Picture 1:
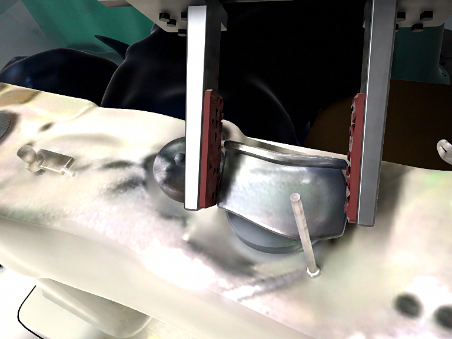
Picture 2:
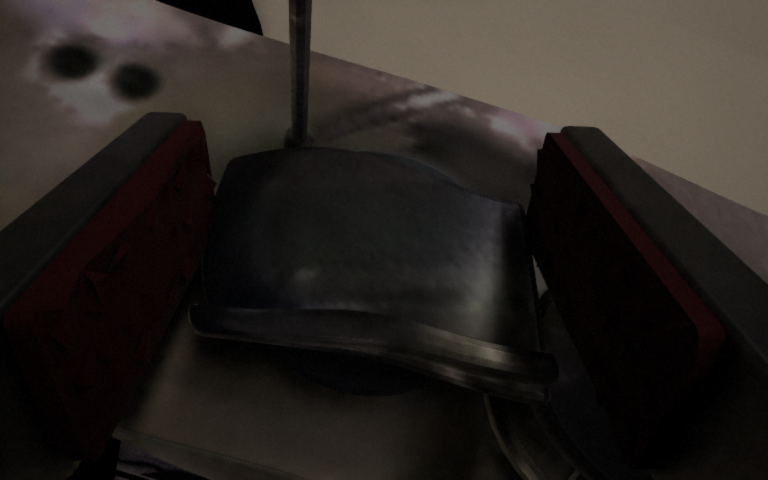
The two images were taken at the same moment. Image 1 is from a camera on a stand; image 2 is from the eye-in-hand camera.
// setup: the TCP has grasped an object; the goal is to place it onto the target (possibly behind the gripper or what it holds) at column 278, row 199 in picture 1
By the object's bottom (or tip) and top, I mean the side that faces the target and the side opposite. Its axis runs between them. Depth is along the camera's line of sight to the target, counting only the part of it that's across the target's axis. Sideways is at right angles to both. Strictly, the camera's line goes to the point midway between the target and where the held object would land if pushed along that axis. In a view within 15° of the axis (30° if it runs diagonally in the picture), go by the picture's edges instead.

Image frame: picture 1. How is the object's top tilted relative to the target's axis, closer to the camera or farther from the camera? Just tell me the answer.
closer
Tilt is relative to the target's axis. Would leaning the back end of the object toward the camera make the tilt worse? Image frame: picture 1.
Yes
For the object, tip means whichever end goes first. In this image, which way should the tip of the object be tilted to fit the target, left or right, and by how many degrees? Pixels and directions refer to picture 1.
Right, 3.1 degrees
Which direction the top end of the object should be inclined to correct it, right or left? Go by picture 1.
It should be inclined to the left.
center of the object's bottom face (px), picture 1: [278, 191]
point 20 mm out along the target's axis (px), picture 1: [269, 166]
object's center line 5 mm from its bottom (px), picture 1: [277, 185]
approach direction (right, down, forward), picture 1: [0.25, 0.61, 0.75]
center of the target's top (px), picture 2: [378, 263]
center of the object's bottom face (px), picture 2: [377, 256]
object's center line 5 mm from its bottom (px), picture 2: [378, 242]
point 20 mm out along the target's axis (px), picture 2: [400, 223]
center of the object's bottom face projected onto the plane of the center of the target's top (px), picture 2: [373, 264]
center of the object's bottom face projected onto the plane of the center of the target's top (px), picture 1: [280, 199]
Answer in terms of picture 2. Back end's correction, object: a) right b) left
a
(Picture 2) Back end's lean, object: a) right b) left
b
